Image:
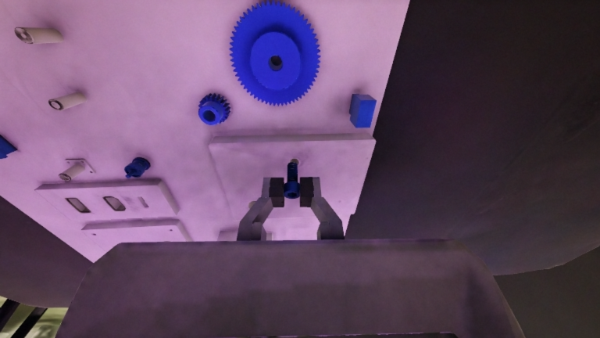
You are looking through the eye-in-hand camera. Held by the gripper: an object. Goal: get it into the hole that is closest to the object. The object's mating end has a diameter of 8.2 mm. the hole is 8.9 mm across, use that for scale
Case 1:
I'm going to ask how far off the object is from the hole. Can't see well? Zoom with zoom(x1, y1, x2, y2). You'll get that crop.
zoom(240, 100, 350, 210)
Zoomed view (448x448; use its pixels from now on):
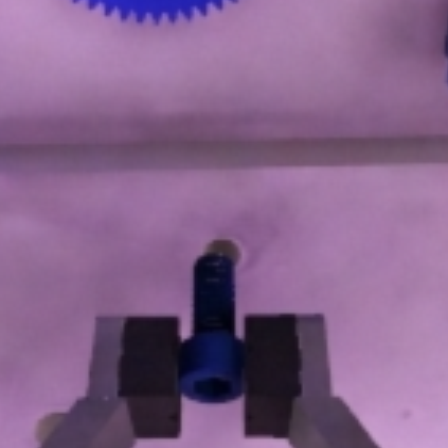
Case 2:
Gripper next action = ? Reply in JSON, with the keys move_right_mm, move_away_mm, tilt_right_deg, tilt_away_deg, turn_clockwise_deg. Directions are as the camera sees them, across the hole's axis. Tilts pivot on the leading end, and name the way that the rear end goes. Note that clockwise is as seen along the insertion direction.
{"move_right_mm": 1.9, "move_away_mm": 14.6, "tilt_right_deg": 4, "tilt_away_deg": -15, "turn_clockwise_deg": 0}
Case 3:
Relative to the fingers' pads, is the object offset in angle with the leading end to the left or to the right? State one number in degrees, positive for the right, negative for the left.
0
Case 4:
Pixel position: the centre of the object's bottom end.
[213, 264]
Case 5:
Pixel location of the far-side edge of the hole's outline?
[223, 270]
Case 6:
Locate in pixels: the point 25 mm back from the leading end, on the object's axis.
[211, 374]
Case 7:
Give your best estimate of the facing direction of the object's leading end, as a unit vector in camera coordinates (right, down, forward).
[-0.01, -0.79, 0.61]
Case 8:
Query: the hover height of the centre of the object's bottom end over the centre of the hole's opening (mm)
24 mm
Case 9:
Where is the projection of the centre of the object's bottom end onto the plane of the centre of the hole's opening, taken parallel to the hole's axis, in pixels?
[209, 202]
